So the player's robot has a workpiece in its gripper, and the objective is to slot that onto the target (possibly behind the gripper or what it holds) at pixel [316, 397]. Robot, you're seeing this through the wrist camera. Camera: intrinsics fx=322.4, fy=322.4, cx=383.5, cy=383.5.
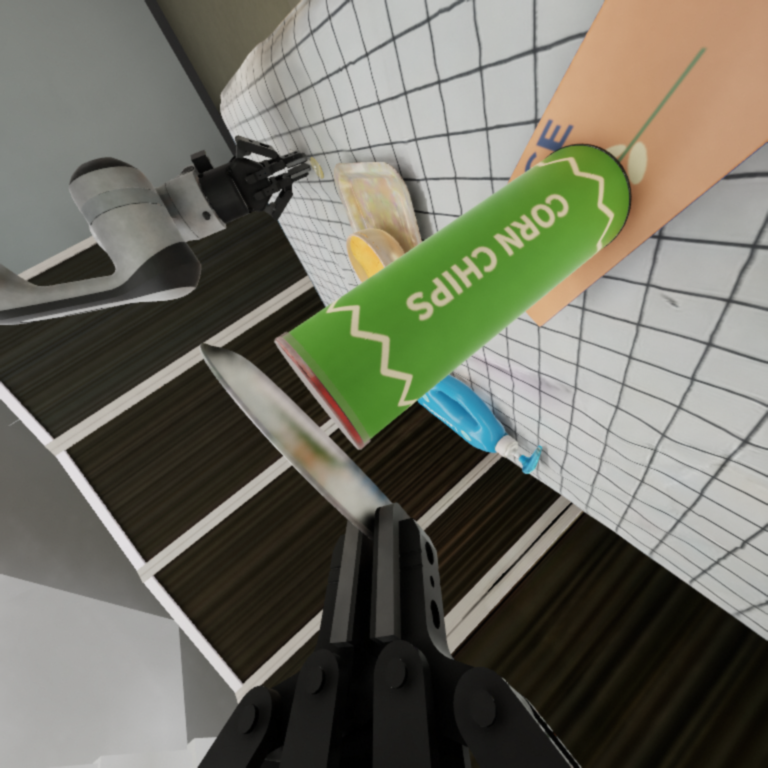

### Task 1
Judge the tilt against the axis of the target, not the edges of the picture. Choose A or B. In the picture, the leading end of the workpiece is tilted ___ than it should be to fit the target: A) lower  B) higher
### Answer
B
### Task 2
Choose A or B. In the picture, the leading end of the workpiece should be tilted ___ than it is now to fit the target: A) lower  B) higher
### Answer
A
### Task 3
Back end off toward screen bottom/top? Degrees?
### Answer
Toward screen bottom, 6.5°
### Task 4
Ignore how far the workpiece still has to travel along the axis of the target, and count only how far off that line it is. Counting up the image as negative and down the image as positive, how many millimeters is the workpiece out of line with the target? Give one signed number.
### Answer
+18 mm
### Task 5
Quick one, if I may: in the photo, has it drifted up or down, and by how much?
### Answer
Down, 18 mm
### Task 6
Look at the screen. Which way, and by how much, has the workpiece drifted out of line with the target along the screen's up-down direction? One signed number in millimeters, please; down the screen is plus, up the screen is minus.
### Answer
+18 mm
